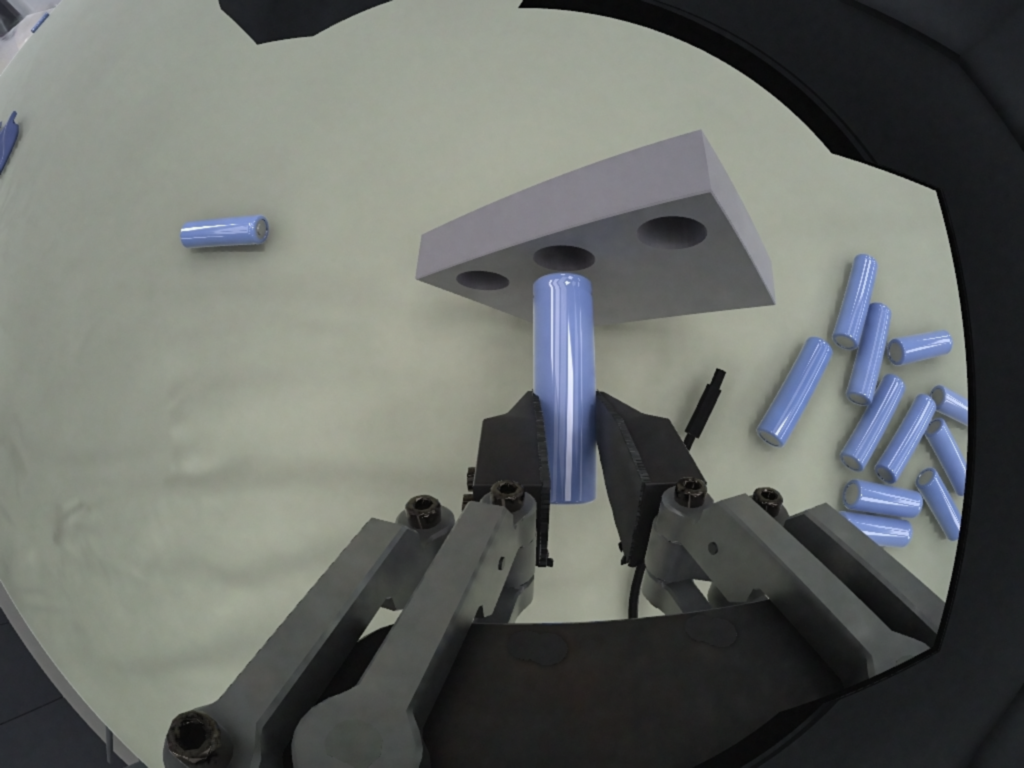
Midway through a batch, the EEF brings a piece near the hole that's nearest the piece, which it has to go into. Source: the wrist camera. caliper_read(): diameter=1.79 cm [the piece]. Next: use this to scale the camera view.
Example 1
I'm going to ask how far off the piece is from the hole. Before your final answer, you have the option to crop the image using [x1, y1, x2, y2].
[330, 210, 680, 560]
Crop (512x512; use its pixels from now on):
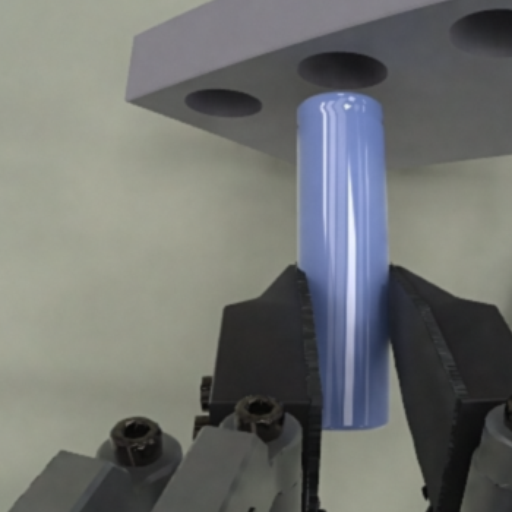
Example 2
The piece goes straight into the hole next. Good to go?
Not yet. Swing the piece's tail end 4 deg left, pivoting on its leading end. Then push it straight in.
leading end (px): [339, 106]
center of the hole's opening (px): [342, 71]
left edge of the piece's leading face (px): [296, 107]
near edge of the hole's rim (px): [343, 51]
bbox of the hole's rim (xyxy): [296, 51, 388, 89]
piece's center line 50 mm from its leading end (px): [343, 349]
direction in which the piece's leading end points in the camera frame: [0.01, -0.99, 0.15]
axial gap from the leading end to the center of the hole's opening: 7.9 mm
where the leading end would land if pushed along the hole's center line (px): [341, 72]
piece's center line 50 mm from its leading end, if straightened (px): [327, 349]
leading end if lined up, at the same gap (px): [341, 105]
